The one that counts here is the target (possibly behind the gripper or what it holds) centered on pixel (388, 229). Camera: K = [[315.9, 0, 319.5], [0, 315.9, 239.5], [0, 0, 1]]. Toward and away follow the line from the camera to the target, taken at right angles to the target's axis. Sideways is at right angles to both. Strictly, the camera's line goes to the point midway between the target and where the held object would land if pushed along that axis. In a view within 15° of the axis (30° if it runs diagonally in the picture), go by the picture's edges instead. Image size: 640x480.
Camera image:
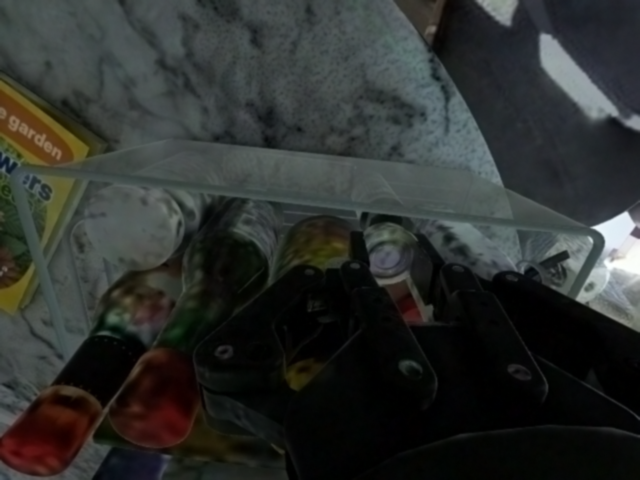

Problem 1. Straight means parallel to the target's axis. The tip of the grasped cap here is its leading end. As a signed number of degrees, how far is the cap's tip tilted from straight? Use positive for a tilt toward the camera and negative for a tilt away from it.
+6.2°
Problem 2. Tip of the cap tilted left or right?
Right
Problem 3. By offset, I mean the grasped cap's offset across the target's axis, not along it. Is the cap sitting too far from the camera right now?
Yes
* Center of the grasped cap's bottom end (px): x=383, y=244
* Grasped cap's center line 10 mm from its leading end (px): x=386, y=255
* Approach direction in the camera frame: [0.00, -0.42, 0.91]
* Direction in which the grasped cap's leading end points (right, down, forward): [0.02, -0.54, 0.84]
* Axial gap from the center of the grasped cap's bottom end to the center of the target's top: 6.6 mm
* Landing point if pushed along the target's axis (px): x=381, y=239
